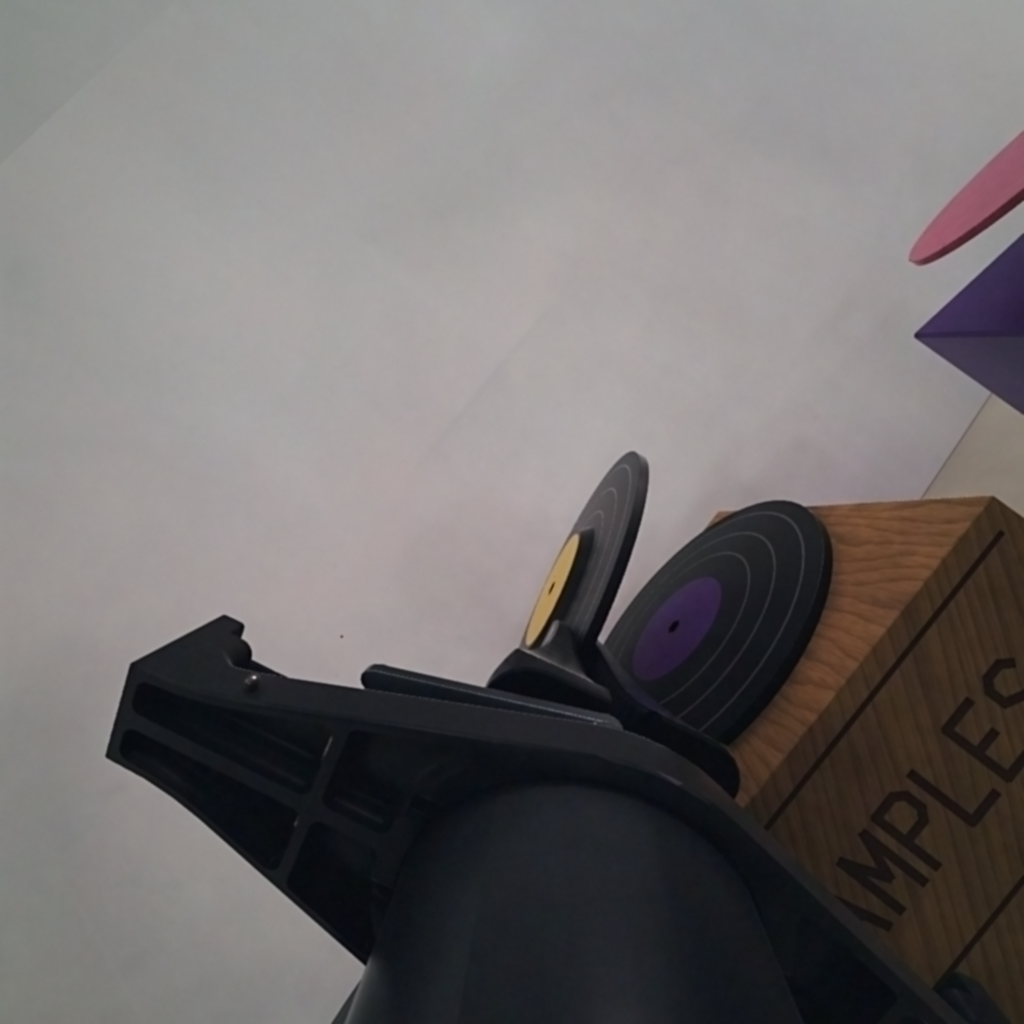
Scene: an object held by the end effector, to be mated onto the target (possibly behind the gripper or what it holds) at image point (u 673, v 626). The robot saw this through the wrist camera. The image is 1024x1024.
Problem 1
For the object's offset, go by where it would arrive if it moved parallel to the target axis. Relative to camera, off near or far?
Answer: Far
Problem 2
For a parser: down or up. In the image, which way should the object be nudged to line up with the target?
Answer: up
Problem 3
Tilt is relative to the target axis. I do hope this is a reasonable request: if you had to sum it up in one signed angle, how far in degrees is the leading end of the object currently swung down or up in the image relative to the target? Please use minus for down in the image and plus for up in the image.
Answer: +12.9°
